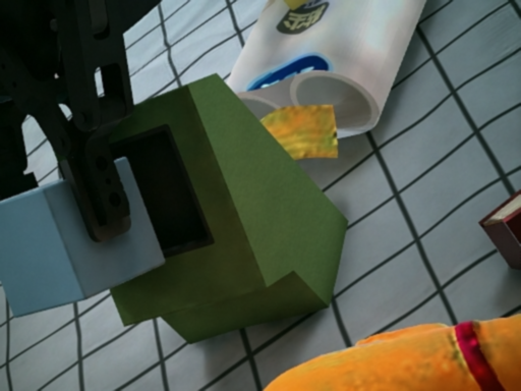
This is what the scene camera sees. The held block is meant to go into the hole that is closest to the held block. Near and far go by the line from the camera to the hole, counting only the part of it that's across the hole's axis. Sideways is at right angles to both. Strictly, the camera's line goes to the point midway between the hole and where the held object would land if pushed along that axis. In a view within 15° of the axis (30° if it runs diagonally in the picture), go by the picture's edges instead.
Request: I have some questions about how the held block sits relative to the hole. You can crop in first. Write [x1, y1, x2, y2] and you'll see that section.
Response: [0, 80, 300, 380]
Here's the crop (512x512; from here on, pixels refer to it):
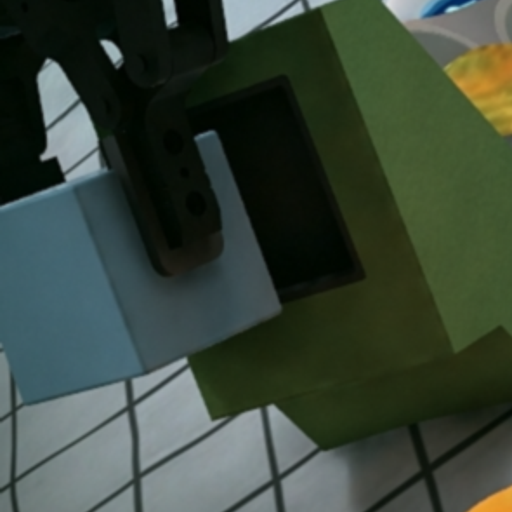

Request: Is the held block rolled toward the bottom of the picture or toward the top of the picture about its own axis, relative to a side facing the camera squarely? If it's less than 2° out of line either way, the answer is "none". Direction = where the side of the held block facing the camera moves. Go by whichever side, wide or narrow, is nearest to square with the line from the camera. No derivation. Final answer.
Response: down

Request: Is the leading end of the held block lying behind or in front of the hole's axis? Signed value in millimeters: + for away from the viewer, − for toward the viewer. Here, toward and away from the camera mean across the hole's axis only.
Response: 18.5

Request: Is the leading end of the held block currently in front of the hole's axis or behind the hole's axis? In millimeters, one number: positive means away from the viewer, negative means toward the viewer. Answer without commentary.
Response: 18.5

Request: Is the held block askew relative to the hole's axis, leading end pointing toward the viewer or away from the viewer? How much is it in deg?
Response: toward, 8°

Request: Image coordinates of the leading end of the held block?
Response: [189, 239]

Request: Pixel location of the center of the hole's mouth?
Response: [245, 202]

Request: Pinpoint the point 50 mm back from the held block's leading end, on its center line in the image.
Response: [48, 297]

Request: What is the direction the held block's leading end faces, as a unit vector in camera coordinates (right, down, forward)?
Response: [0.62, -0.27, 0.73]

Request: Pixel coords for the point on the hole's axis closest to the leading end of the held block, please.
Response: [234, 207]

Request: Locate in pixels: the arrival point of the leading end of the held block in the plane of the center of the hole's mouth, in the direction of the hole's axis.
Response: [199, 234]
